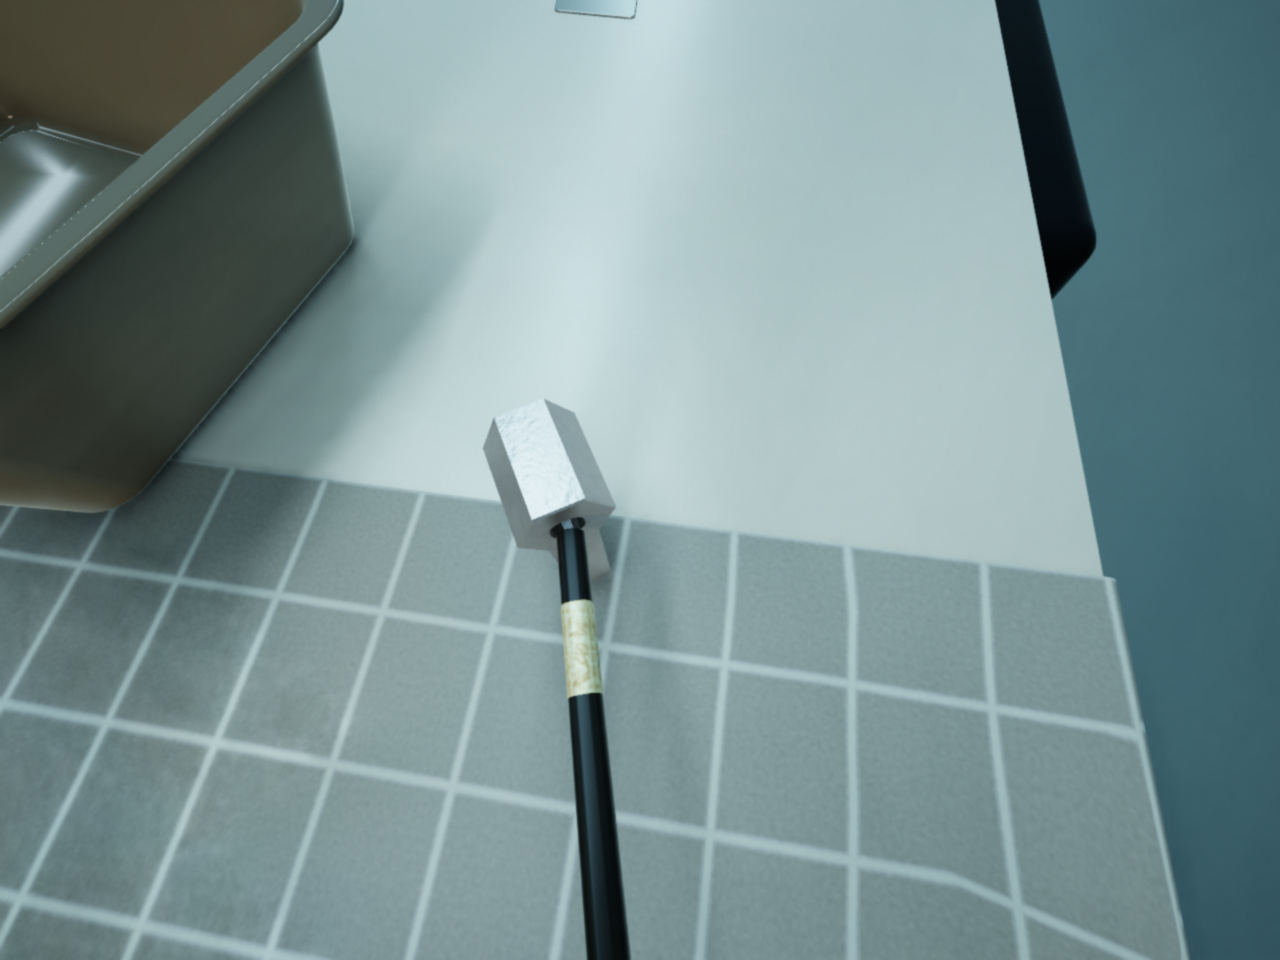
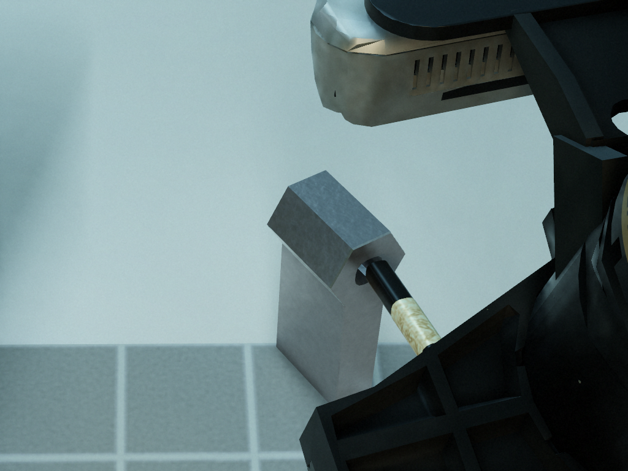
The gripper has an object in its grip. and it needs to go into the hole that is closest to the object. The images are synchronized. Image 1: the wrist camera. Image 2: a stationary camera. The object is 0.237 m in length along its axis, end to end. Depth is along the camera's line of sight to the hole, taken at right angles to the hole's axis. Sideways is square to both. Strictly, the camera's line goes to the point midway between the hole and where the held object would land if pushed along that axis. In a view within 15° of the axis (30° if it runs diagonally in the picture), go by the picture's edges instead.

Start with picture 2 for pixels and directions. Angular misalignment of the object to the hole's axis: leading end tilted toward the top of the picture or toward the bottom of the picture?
up
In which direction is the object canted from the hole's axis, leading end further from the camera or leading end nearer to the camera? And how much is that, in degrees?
further, 14°
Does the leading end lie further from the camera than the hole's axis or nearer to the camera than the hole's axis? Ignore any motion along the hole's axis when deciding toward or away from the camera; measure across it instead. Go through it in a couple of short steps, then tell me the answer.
Picture 2: leading end at (376, 269), hole at (368, 270)
Picture 1: leading end at (570, 533), hole at (567, 527)
Let g be the gap along the axis, d the offset away from picture 2's camera, and s the offset downward in picture 2
s ≈ -1.8 mm
In picture 2 it looks 1.3 mm out along the axis: 0.84 g + 0.54 d = 1.3
In picture 1 it looks 0.2 mm across the axis (right is positive): 0.6 d - 0.8 s = 0.2
Solving: g = 2.9 mm, d = -2.1 mm
Answer: nearer
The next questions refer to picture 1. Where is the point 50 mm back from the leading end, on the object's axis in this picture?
(590, 751)
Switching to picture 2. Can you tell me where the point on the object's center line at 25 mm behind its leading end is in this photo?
(412, 321)
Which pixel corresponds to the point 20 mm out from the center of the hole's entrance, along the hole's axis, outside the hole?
(411, 312)
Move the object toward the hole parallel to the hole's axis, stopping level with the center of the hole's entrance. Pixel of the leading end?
(370, 263)
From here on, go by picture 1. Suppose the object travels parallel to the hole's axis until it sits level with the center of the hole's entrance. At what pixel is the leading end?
(567, 523)
